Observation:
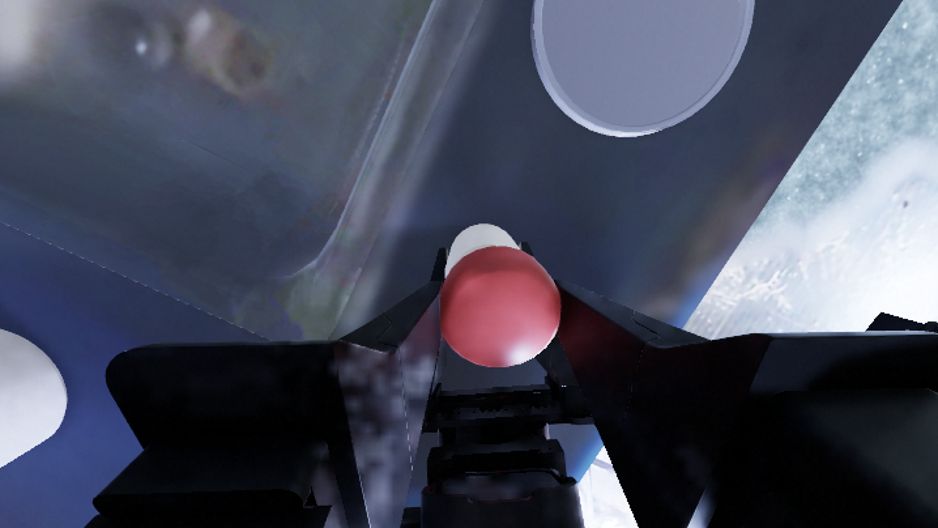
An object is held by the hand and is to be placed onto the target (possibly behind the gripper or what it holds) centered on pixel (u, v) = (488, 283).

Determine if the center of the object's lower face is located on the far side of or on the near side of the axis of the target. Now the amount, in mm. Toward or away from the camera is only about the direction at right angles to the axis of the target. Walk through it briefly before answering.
Leading end at x=496, y=299, target at x=488, y=283
Gap along the axis ≈ 16.8 mm
Pushed straight on, it lands at x=493, y=286
Its miss has a component of 4.1 px to the far side
Scale that way ≈ 2.23 px/mm
Offset = 4.1 / 2.23 = 1.8 mm
=> 1.8 mm to the far side
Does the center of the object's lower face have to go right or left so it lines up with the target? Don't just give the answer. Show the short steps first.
Leading end at x=496, y=299, target at x=488, y=283
Gap along the axis ≈ 16.8 mm
Pushed straight on, it lands at x=493, y=286
Its miss has a component of 5.0 px right
Scale that way ≈ 2.32 px/mm
Offset = 5.0 / 2.32 = 2.2 mm
=> left
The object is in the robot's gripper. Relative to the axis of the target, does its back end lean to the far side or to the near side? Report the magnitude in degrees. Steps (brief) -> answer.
Leading end at x=496, y=299
10 mm back along its center line: x=499, y=312
If it were straight, that would be at x=498, y=309
The difference has a component of 3.0 px to the far side
At about 2.75 px/mm, that's 3.0 / 2.75 = 1.1 mm
Its back end leans asin(1.1 / 10) = 6° that way, so its leading end points to the near side
=> 6° to the far side
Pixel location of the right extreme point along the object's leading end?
x=551, y=288
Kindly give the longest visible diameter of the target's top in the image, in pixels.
79
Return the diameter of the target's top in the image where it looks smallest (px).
75
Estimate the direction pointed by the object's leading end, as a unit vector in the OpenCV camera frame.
[-0.04, -0.30, 0.95]
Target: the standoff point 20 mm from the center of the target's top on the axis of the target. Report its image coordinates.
x=490, y=299
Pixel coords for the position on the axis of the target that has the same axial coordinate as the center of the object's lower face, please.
x=490, y=296
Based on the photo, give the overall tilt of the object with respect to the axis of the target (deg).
6
